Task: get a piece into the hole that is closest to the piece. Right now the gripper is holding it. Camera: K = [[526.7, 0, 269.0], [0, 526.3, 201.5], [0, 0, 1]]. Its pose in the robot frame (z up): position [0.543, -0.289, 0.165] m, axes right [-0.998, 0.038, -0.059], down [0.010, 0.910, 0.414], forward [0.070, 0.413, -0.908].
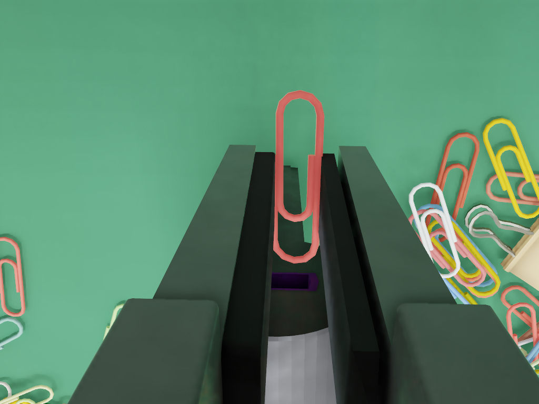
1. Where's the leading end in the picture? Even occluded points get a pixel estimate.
[294, 263]
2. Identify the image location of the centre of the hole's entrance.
[276, 280]
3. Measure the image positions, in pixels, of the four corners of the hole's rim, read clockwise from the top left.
[243, 273], [310, 274], [311, 289], [240, 287]
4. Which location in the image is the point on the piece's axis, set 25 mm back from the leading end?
[296, 108]
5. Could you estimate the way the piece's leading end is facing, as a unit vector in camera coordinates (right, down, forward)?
[0.00, 0.95, 0.32]
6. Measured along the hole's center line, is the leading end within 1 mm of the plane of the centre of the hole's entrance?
No
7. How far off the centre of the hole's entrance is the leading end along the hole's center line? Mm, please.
3.4 mm
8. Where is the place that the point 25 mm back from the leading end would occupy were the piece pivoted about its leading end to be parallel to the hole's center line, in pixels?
[295, 111]
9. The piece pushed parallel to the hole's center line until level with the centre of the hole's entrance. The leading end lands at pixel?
[294, 281]
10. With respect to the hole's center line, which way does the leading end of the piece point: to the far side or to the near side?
Near side
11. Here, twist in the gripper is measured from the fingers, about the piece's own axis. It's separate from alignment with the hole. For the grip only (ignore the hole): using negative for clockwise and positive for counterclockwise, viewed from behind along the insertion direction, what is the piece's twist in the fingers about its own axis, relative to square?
-13°
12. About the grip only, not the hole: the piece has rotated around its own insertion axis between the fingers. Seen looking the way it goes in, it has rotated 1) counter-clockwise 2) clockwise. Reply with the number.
2
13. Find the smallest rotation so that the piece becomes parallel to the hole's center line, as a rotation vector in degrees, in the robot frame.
[-6, 0, 0]
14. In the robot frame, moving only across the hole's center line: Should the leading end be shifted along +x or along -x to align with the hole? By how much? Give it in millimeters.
+x, 2.9 mm
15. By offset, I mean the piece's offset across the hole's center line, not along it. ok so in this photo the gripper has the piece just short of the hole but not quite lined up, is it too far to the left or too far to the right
too far to the right
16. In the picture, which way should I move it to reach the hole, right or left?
left
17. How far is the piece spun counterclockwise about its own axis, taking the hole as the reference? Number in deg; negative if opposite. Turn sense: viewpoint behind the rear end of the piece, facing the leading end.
-12
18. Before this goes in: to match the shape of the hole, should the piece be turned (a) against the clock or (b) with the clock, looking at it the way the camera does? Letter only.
a
